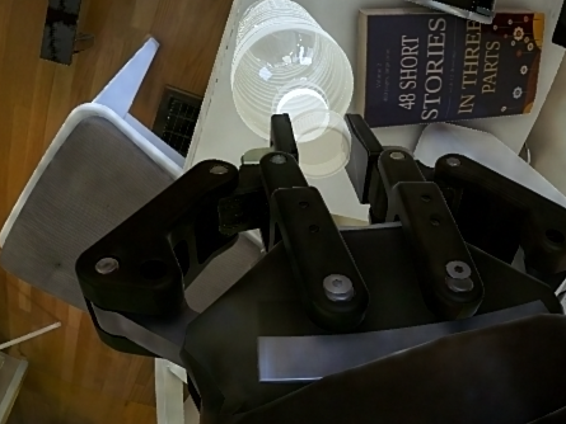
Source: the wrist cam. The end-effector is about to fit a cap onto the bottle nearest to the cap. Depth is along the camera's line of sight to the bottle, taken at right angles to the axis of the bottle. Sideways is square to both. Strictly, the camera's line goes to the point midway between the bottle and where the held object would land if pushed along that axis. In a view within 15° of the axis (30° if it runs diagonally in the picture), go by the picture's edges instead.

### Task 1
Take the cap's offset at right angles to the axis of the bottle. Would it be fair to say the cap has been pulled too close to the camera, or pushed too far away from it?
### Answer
pushed

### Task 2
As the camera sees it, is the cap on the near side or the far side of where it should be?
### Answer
the far side

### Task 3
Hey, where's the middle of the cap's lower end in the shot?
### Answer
(316, 137)

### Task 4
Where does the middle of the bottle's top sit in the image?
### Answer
(303, 118)

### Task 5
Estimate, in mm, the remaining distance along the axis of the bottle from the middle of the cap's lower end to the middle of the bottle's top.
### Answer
3.4 mm

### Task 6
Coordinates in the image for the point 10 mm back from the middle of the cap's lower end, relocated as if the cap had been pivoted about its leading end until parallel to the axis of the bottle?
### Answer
(319, 149)
